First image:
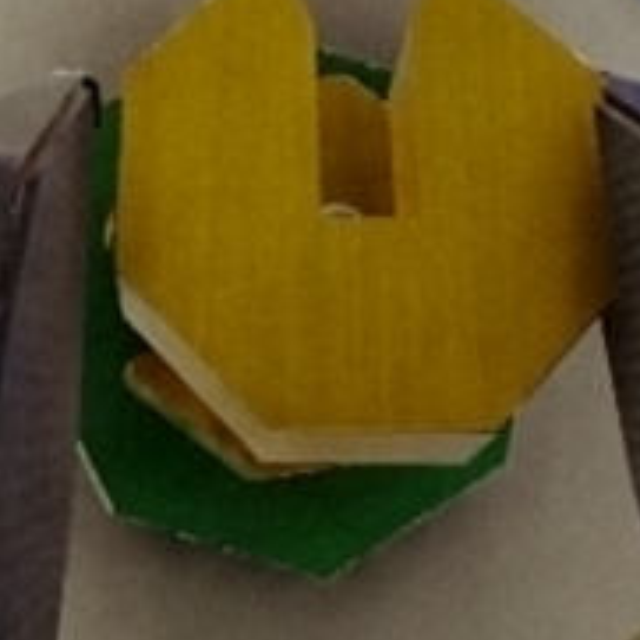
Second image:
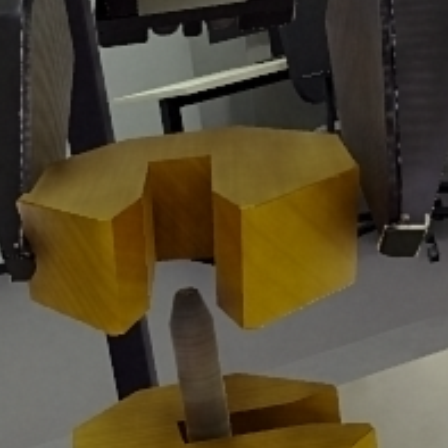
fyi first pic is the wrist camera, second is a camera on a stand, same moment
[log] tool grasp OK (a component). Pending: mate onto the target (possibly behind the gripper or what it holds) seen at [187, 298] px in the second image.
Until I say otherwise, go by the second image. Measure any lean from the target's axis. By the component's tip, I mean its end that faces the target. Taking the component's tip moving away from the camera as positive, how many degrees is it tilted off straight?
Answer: 8°
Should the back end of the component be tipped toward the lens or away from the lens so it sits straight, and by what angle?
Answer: Away from the lens, 8°
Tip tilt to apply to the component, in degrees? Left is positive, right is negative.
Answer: -5°
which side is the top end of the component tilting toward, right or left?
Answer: right
